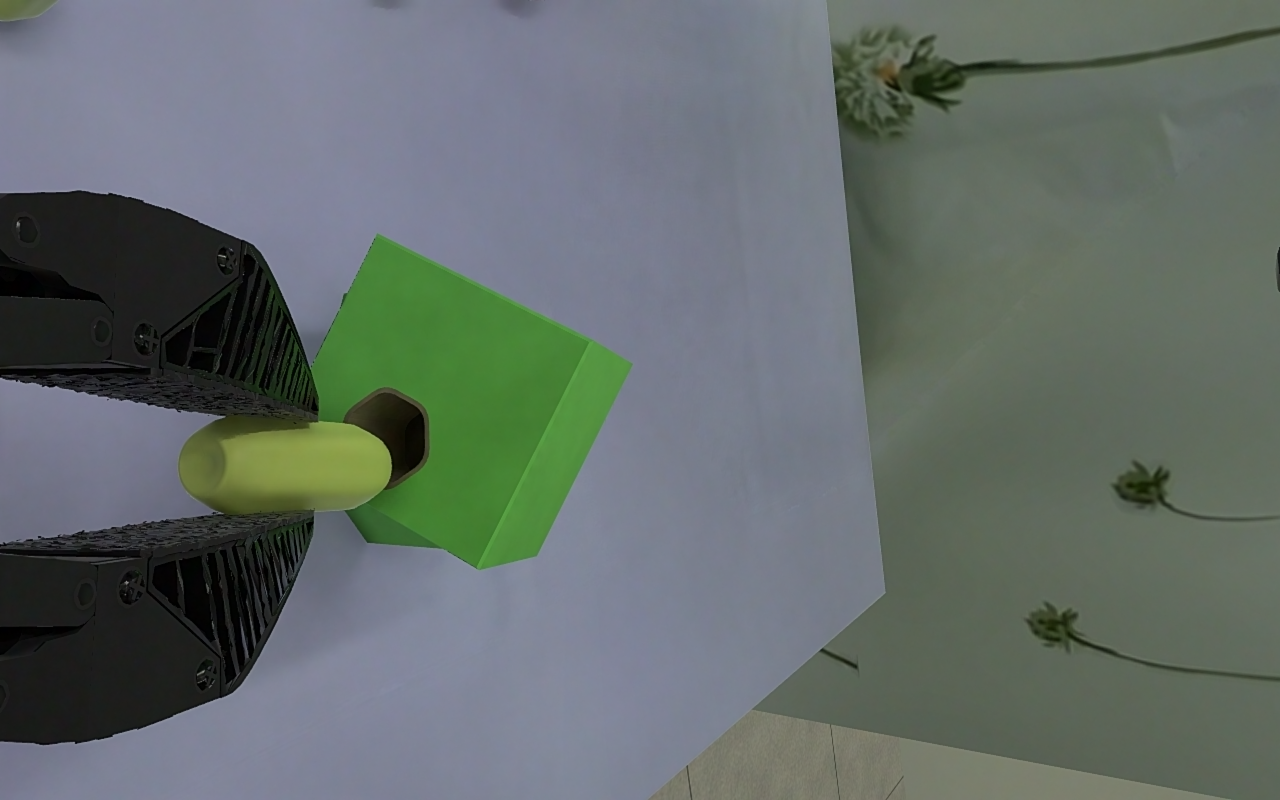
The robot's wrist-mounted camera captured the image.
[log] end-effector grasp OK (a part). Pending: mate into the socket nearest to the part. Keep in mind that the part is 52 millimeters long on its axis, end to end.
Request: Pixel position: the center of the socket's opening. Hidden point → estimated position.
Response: [385, 438]

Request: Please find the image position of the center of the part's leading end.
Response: [370, 466]

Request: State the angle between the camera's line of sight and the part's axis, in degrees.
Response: 37°

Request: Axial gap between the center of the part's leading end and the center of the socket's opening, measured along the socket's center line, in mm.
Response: 1.7 mm

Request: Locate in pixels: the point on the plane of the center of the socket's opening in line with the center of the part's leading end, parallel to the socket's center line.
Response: [373, 467]

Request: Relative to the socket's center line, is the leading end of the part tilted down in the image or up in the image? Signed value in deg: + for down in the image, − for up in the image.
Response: -1

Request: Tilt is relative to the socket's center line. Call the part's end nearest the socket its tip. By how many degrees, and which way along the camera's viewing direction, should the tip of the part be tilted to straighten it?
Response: 8° away from the camera

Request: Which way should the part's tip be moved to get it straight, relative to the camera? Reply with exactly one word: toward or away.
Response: away

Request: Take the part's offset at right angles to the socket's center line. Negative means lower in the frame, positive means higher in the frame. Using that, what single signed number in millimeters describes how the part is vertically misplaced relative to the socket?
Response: -7.5 mm

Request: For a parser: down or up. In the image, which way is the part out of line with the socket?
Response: down

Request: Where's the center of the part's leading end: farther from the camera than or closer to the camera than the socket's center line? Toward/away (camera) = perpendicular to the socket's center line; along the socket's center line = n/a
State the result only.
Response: Farther

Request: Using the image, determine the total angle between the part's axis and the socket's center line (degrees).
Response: 8°
